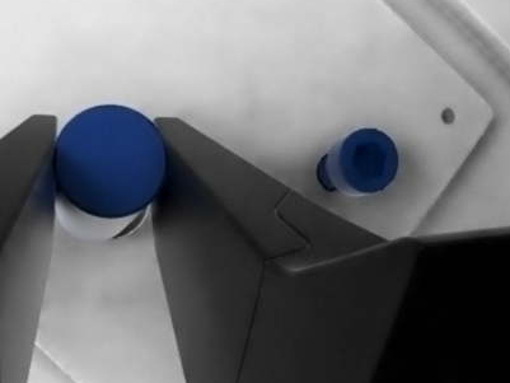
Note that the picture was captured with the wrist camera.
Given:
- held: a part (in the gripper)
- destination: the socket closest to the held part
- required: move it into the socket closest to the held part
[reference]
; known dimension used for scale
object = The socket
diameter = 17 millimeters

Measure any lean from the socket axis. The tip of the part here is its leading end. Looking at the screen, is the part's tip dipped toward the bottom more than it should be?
Yes

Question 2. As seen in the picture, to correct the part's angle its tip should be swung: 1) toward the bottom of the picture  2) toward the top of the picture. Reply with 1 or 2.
2

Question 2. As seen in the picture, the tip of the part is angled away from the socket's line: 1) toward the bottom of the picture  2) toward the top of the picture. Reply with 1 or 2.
1

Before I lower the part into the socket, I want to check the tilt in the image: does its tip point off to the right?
No

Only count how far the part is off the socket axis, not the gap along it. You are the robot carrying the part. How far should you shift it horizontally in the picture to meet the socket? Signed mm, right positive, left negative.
+3.3 mm

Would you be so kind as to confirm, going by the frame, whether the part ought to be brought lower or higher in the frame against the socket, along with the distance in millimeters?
Higher, 1.4 mm

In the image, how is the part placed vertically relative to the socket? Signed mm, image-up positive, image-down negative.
-1.4 mm
